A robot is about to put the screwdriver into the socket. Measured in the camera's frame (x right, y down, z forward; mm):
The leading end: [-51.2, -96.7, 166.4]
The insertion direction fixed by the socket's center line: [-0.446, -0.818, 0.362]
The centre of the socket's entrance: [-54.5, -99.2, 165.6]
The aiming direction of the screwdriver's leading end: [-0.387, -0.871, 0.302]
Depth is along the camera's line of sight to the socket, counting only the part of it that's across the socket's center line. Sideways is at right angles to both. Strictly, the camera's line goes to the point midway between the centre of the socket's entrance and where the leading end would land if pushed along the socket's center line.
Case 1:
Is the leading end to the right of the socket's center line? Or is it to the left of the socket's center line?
right
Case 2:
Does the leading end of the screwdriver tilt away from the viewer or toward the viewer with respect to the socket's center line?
toward
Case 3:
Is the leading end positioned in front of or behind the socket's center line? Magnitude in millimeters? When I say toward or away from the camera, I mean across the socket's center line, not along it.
behind, 2 mm
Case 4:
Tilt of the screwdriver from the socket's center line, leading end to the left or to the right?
right
